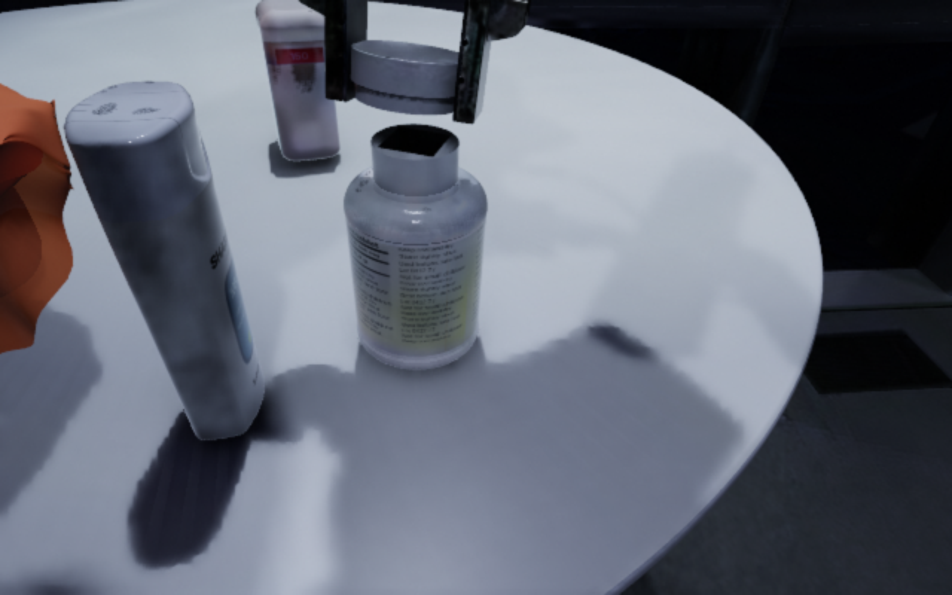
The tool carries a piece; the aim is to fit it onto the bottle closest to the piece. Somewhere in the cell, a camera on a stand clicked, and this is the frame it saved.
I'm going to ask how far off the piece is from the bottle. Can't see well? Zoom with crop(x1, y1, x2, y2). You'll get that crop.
crop(330, 10, 520, 200)
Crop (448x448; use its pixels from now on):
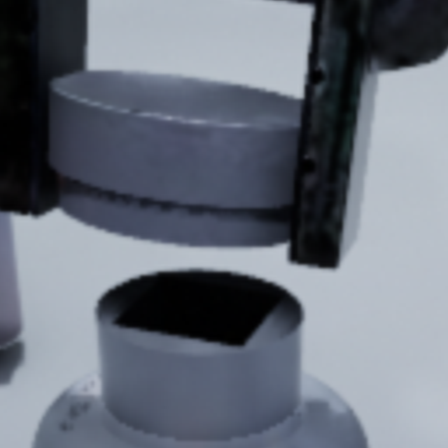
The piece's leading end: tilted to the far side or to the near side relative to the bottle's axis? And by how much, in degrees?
near side, 7°
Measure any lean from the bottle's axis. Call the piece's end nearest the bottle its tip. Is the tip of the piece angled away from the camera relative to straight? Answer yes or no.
no
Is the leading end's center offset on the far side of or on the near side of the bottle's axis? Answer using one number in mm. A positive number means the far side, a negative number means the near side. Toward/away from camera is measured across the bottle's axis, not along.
2
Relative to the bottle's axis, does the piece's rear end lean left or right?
right
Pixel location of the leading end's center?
(183, 215)
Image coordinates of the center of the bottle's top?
(200, 309)
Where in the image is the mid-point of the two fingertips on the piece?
(180, 235)
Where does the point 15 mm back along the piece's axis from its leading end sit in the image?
(189, 106)
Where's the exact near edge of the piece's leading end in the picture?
(184, 246)
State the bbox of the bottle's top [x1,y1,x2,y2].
[94, 269, 303, 354]
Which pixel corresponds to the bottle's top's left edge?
(94, 308)
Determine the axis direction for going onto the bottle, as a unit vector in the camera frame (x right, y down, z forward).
[-0.05, 0.78, 0.63]
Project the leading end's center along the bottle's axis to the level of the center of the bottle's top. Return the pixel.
(185, 304)
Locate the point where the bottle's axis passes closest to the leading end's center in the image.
(198, 220)
